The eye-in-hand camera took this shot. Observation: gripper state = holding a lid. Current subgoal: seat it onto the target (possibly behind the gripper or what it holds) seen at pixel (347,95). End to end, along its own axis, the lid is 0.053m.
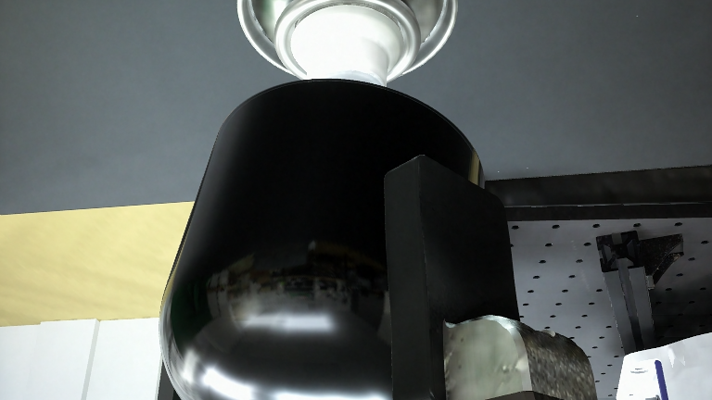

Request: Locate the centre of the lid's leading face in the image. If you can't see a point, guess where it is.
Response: x=347, y=179
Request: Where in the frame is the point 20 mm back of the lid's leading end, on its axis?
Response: x=331, y=264
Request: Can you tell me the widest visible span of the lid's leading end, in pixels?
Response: 273
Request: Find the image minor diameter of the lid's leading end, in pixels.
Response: 175
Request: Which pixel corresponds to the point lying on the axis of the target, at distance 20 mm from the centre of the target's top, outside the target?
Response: x=347, y=174
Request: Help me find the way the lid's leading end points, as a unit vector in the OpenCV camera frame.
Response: [0.14, -0.77, 0.62]
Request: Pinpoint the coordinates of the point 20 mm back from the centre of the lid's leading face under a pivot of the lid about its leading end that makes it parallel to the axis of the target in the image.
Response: x=347, y=272
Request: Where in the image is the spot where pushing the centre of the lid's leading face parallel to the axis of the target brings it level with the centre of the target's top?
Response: x=347, y=90
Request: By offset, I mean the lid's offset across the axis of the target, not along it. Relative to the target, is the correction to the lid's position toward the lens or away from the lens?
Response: Away from the lens
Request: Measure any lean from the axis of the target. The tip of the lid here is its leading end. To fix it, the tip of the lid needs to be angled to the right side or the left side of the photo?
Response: It needs to be angled to the left side.
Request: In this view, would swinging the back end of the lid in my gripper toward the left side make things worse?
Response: Yes
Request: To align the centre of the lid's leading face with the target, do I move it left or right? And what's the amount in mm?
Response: 0.1 mm left
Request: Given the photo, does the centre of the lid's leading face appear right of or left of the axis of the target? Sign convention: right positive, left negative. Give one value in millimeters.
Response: 0.1
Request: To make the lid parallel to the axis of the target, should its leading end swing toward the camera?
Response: yes
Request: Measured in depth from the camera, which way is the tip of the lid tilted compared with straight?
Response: Away from the camera
